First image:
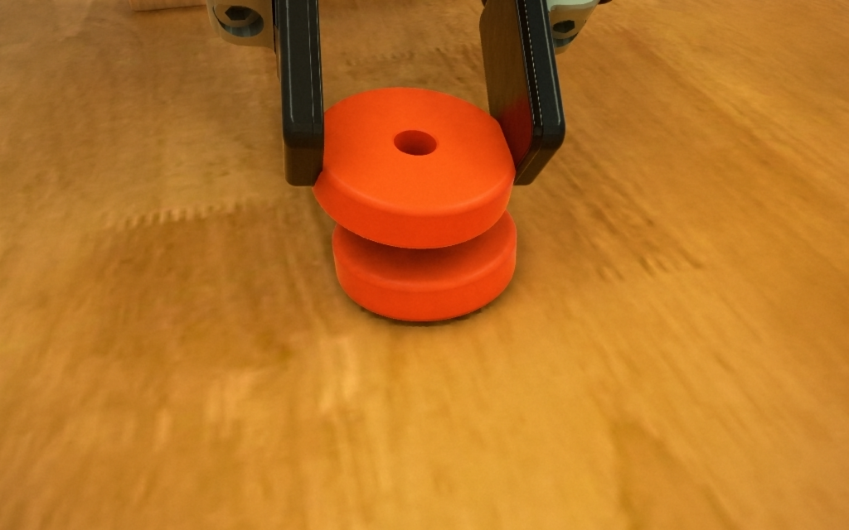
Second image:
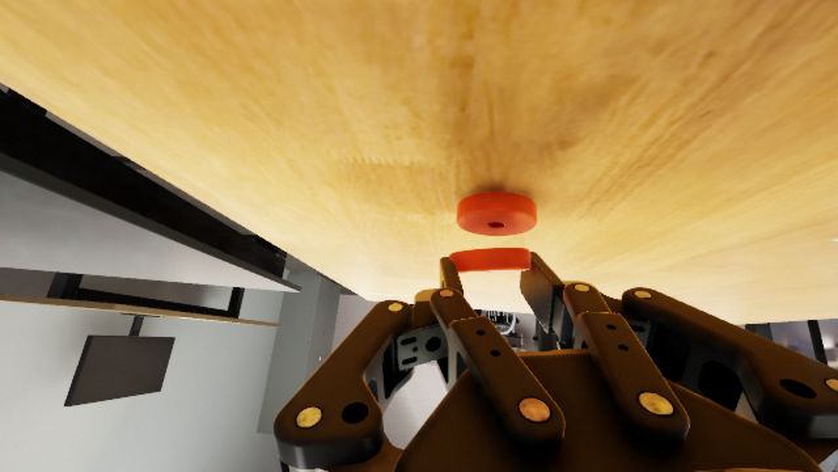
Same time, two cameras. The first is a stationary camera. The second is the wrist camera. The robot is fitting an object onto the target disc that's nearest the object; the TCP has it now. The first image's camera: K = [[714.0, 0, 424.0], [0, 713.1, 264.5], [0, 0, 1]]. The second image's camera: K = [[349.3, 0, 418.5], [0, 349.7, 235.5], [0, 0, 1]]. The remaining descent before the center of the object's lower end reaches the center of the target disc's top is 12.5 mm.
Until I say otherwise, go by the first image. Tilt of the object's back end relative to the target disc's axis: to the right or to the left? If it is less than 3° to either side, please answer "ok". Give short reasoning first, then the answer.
Leading end at (410, 182)
10 mm back along its center line: (415, 139)
If it were straight, that would be at (407, 135)
The difference has a component of 8.1 px to the right
At about 5.56 px/mm, that's 8.1 / 5.56 = 1.5 mm
Its back end leans asin(1.5 / 10) = 9° that way, so its leading end points to the left
Final answer: right
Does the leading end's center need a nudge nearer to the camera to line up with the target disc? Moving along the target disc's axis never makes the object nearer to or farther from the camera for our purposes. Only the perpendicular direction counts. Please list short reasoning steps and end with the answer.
The first image: leading end at (410, 182), target disc at (423, 227)
The second image: leading end at (488, 251), target disc at (495, 225)
Let g be the gap along the axis, d the offset away from the first image's camera, and s the offset to the right in the first image
s ≈ -2.2 mm
In the first image it looks 8.5 mm out along the axis: 0.82 g + 0.57 d + 0.01 s = 8.5
In the second image it looks 12.5 mm out along the axis: 0.94 g - 0.31 d + 0.11 s = 12.5
Solving: g = 12.5 mm, d = -3.1 mm
Final answer: no
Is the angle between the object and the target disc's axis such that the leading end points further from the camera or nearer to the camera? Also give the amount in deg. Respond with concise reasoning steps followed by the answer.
Leading end at (410, 182)
10 mm back along its center line: (415, 139)
If it were straight, that would be at (407, 135)
The difference has a component of 3.5 px nearer to the camera
At about 2.62 px/mm, that's 3.5 / 2.62 = 1.3 mm
Its back end leans asin(1.3 / 10) = 7° that way, so its leading end points further from the camera
Final answer: 7° further
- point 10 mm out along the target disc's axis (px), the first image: (421, 184)
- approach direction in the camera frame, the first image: [0.04, 0.79, 0.61]
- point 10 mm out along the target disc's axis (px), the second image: (495, 245)
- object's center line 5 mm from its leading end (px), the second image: (489, 262)
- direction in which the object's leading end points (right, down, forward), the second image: [-0.04, -0.99, 0.14]
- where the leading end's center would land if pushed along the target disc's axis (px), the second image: (489, 226)
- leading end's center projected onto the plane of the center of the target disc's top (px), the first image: (413, 236)
